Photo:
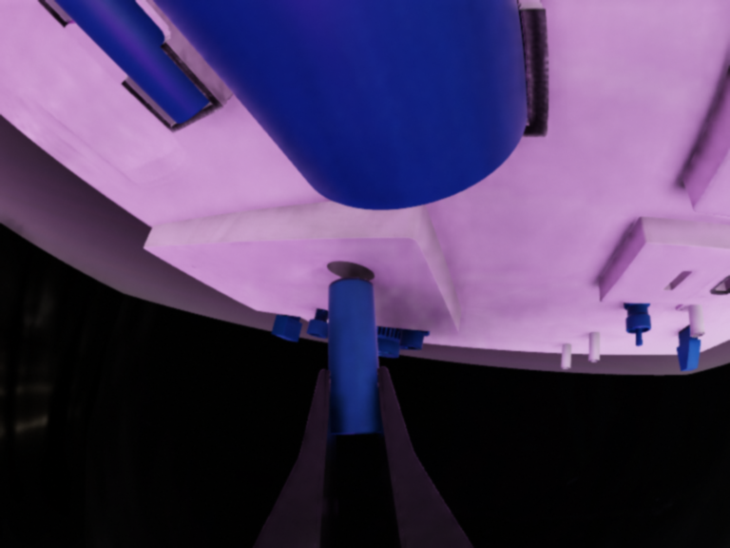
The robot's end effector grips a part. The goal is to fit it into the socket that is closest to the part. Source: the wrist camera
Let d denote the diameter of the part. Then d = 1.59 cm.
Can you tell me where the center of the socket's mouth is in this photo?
(350,271)
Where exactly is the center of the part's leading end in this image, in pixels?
(351,286)
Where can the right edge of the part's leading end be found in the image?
(373,287)
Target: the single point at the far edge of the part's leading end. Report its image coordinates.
(349,296)
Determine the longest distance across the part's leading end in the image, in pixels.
45
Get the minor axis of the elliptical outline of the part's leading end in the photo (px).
20
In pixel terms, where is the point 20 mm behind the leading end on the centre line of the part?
(352,342)
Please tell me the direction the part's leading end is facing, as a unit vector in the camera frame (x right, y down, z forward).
[-0.05, -0.88, 0.48]
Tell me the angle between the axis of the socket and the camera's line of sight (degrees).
70
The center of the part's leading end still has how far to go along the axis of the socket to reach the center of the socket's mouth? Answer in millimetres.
5.7 mm
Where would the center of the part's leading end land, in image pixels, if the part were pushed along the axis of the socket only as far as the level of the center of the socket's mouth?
(354,272)
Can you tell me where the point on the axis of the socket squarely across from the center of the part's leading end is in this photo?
(347,286)
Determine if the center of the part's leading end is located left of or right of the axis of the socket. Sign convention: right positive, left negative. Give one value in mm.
+1.3
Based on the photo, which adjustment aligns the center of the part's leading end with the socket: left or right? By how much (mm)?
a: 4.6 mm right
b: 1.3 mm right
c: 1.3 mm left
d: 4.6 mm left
c
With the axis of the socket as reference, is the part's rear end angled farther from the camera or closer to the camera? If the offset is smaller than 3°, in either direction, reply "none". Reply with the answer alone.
Closer
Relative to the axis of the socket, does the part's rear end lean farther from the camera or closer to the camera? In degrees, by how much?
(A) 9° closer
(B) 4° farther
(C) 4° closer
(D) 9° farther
A
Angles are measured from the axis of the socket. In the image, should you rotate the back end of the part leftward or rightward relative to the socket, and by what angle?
Leftward, 13°
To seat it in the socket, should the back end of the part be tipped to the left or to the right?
left
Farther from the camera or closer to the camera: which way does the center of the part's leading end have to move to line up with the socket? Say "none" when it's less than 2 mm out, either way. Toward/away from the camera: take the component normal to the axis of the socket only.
none
